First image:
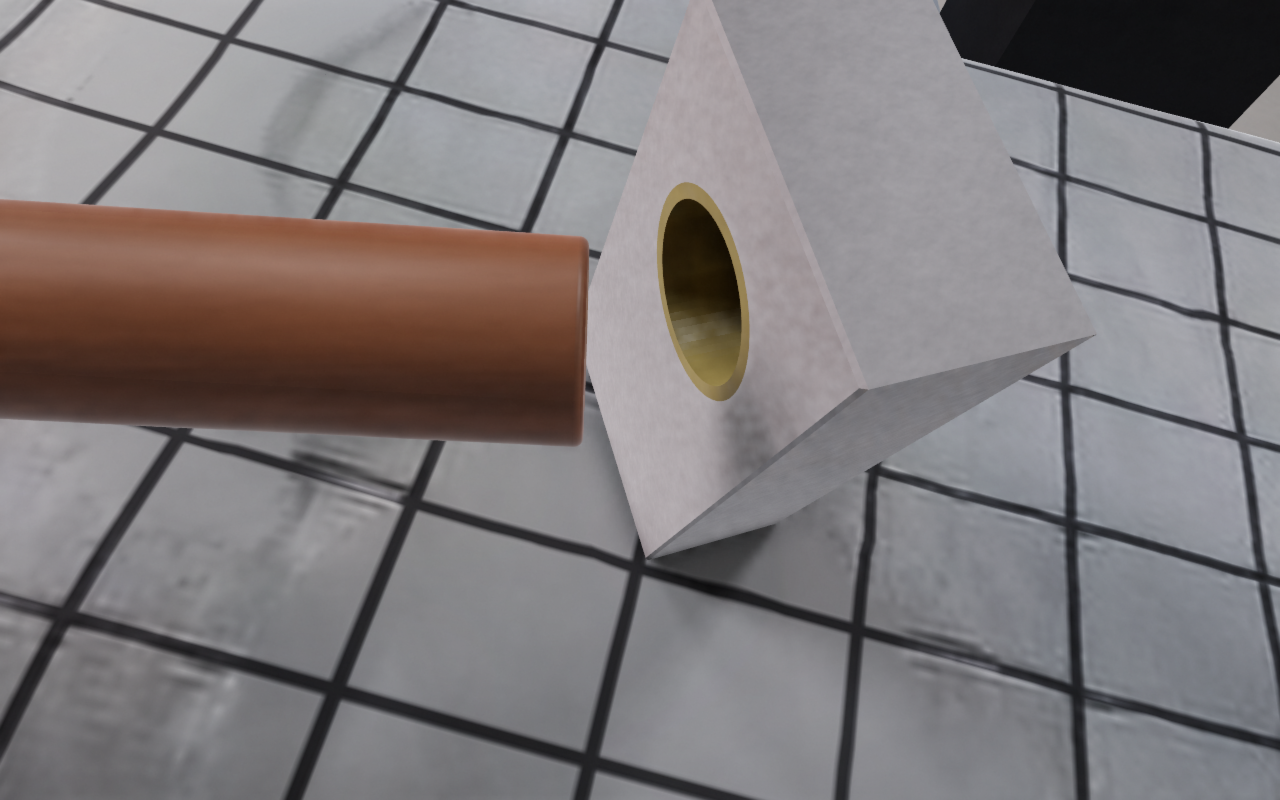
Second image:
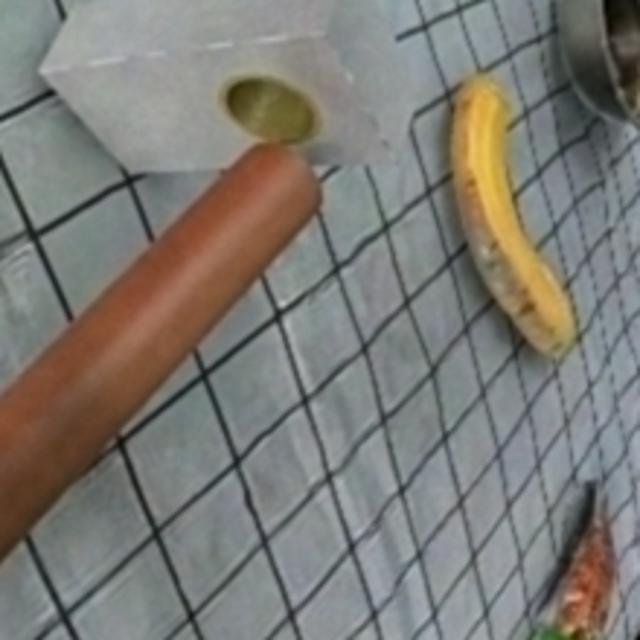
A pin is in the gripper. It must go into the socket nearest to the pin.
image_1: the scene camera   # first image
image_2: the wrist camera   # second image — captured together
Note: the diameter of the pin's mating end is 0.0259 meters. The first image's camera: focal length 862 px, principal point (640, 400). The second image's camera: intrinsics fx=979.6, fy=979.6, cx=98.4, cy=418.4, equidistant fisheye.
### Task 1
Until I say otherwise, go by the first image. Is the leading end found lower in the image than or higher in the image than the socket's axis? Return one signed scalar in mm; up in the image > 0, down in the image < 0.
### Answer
-3.5
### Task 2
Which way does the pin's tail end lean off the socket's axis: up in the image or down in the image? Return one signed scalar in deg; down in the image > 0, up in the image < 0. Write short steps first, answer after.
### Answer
Leading end at (588, 343)
50 mm back along its center line: (172, 320)
If it were straight, that would be at (143, 432)
The difference has a component of 109.4 px up in the image
At about 8.9 px/mm, that's 109.4 / 8.9 = 12.3 mm
Its tail end leans asin(12.3 / 50) = 14° that way, so its leading end points down in the image
Final answer: -14
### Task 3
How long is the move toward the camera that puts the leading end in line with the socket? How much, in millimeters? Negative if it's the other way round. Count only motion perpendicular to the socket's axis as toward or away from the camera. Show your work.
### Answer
The first image: leading end at (588, 343), socket at (698, 294)
The second image: leading end at (284, 179), socket at (269, 110)
Let g be the gap along the axis, d the offset away from the first image's camera, and s the offset downward in the first image
s ≈ 3.5 mm
In the first image it looks 14.5 mm out along the axis: 0.92 g + 0.38 d - 0.01 s = 14.5
In the second image it looks 10.5 mm across the axis (right is positive): -0.96 d + 0.29 s = 10.5
Solving: g = 19.9 mm, d = -9.9 mm
Final answer: -9.9
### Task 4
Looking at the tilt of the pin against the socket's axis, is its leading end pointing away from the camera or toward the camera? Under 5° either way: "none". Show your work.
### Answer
If it were straight, the pin would be seen about 75° from end-on
It's seen about 90° from end-on
Its tail end leans 90 - 75 = 15° away from the camera, so its leading end points toward the camera
Final answer: Toward
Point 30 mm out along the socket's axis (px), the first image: (489, 334)
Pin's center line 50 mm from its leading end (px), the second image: (179, 289)
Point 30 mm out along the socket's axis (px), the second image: (238, 193)
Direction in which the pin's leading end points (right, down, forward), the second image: [0.62, -0.68, 0.39]
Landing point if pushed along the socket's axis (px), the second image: (303, 124)
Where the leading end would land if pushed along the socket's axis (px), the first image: (731, 314)
